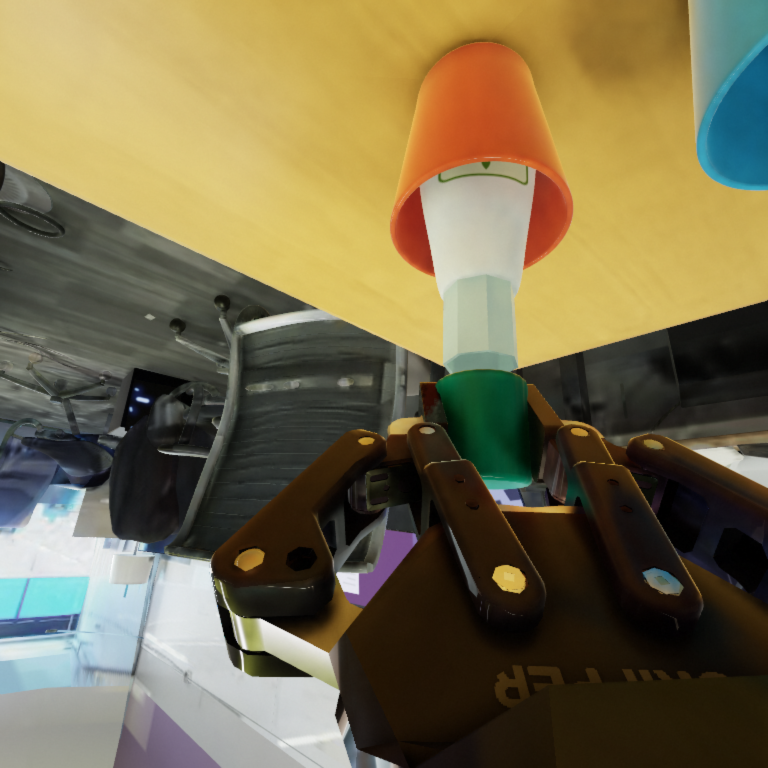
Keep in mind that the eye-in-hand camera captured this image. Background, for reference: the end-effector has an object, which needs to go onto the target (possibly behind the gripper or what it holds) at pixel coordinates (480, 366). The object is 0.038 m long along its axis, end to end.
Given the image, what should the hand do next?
It's lined up and straight, so push it straight on.
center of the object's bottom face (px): [479, 384]
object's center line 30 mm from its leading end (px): [482, 461]
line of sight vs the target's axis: 67°
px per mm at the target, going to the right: 2.6
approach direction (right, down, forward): [0.05, -0.94, 0.35]
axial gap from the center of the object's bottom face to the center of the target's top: 0.73 cm
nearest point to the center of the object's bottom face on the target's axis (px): [480, 383]
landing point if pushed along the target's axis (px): [479, 366]
